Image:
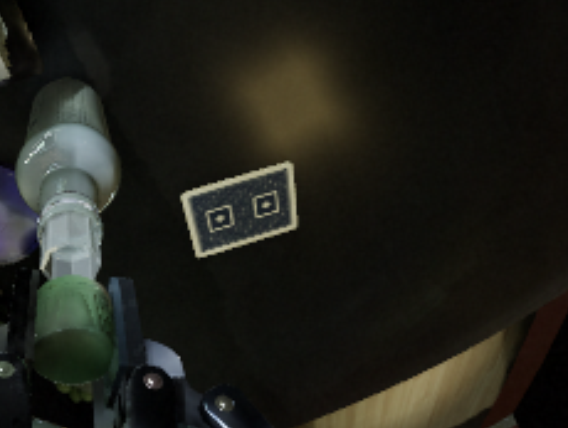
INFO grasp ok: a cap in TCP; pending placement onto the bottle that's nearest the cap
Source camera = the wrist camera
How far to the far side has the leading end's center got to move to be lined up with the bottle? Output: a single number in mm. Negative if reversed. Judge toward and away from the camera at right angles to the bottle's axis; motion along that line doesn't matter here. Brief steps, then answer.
Leading end at x=72, y=305, bottle at x=70, y=266
Gap along the axis ≈ 15.3 mm
Pushed straight on, it lands at x=71, y=274
Its miss has a component of 8.6 px to the far side
Scale that way ≈ 2.28 px/mm
Offset = 8.6 / 2.28 = 3.8 mm
Answer: -3.8
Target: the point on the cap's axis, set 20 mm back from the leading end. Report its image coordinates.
x=72, y=352
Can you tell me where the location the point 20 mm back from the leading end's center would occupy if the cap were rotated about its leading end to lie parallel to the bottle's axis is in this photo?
x=73, y=353
